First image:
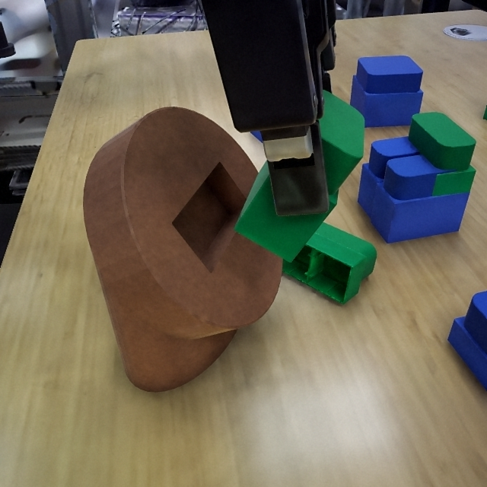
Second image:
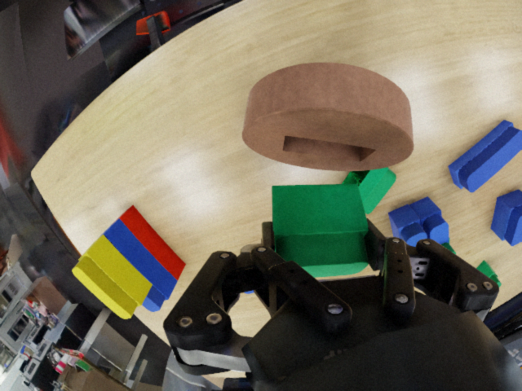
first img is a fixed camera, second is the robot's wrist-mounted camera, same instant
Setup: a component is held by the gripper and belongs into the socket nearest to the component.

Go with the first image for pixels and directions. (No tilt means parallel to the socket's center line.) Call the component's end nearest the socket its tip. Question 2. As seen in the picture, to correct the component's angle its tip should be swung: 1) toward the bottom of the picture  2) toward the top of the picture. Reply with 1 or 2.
2

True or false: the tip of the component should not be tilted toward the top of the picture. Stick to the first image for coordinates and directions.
False

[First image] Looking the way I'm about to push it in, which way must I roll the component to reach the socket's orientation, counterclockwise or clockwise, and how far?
Clockwise, 2°.

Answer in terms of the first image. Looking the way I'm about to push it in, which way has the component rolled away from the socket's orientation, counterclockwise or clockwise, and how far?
Counterclockwise, 2°.

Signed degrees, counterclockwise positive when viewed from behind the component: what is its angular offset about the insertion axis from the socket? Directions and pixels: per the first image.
+2

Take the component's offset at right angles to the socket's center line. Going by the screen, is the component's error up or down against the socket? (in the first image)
The error is down on the screen.

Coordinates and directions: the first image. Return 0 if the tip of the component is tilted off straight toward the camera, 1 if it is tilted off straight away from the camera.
1

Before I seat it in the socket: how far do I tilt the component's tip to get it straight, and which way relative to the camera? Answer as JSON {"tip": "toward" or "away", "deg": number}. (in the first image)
{"tip": "toward", "deg": 3}
